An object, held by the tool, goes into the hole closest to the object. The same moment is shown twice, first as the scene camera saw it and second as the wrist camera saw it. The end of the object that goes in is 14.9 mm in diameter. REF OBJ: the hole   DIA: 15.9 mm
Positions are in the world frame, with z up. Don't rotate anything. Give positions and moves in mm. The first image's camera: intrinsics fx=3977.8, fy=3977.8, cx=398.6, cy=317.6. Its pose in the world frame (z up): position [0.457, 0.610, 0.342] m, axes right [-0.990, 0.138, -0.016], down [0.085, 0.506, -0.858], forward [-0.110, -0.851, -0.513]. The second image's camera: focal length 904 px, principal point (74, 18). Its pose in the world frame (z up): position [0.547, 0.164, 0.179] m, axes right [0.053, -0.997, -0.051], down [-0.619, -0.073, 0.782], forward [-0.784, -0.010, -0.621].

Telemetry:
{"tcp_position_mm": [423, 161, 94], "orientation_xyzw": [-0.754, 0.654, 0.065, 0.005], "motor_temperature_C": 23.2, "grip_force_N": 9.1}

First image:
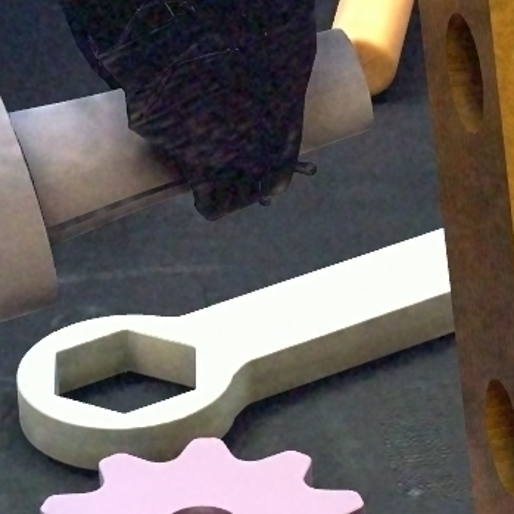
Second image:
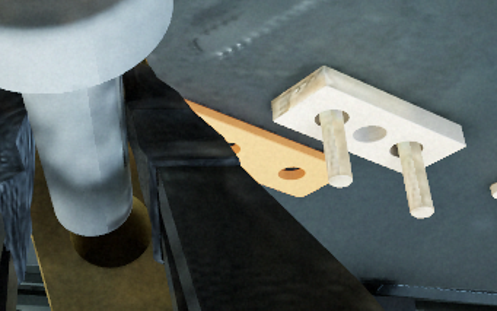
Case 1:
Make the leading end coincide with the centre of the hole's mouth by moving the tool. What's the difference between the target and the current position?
[-15, -4, -3]
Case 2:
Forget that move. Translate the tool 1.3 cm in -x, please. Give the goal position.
[410, 161, 94]
